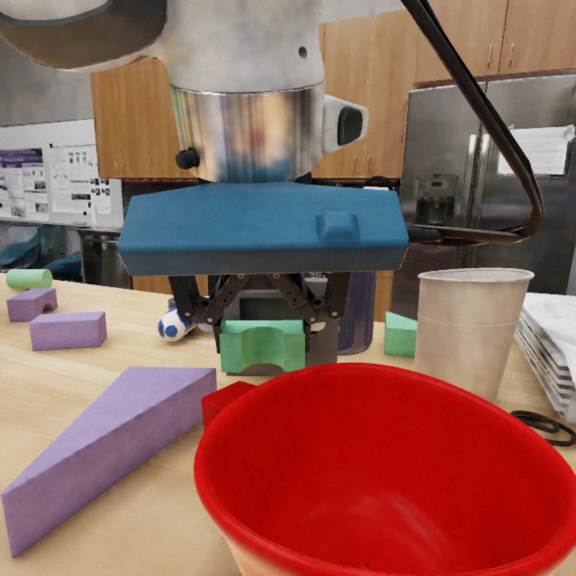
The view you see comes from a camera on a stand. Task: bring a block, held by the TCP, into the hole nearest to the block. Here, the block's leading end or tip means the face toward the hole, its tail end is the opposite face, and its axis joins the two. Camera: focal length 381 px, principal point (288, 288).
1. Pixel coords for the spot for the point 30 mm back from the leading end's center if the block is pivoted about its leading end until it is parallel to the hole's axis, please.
(262, 349)
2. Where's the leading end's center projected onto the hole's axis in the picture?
(278, 324)
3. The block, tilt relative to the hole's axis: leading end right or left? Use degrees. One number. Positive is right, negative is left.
0
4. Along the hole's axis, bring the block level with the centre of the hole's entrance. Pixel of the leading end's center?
(266, 331)
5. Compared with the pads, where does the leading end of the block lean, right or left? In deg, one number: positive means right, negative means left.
0
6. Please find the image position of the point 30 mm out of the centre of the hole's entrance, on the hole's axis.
(277, 327)
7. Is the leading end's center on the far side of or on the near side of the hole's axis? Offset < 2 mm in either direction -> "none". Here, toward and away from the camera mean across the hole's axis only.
Far side
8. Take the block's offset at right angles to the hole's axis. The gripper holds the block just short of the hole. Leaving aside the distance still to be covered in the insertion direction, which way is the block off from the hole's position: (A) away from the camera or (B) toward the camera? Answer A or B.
A
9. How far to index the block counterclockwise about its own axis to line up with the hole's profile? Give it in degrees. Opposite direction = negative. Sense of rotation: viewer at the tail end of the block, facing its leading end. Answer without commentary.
-1
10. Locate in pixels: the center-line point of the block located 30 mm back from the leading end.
(263, 350)
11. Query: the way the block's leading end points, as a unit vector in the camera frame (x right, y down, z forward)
[0.00, -0.23, 0.97]
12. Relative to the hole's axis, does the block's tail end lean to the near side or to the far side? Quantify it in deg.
Far side, 1 deg
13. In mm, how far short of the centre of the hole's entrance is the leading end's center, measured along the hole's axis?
Can't tell exactly from this far: roughly 0 to 28 mm. A closer look would help.
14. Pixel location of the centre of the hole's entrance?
(278, 317)
